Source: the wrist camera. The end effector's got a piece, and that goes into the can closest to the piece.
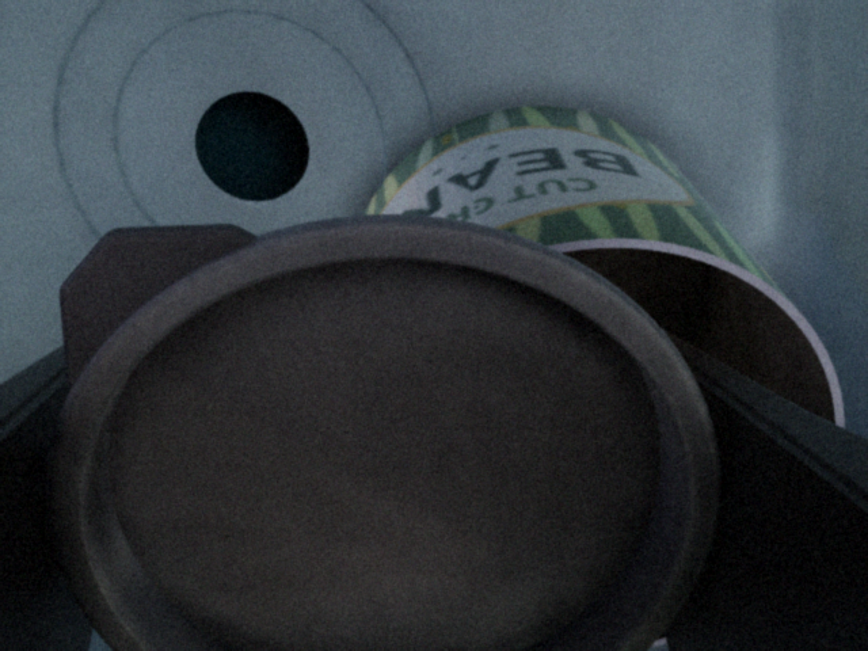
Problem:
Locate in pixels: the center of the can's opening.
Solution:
(589, 474)
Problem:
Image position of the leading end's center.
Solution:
(388, 475)
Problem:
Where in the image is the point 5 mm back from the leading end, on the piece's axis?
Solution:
(389, 504)
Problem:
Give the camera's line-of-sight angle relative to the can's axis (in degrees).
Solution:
38°
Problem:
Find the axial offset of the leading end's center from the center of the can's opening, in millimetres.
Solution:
10 mm
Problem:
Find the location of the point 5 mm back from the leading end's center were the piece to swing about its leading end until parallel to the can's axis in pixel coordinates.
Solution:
(389, 504)
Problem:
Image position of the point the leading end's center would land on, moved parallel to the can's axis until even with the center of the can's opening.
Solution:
(388, 423)
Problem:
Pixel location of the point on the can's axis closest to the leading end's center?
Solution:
(606, 528)
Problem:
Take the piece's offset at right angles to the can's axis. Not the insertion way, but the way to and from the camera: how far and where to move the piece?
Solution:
12 mm farther from the camera
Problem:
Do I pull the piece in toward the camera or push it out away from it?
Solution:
Push it out away from the camera, 12 mm.
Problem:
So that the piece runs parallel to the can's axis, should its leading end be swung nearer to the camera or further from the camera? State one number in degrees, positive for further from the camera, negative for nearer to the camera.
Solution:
1
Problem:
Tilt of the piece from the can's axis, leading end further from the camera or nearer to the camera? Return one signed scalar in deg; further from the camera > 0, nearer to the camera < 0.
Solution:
-1
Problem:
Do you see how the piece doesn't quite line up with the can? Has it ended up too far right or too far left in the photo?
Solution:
It's ended up too far left.
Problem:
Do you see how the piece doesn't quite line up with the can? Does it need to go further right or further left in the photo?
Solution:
It needs to go further right.
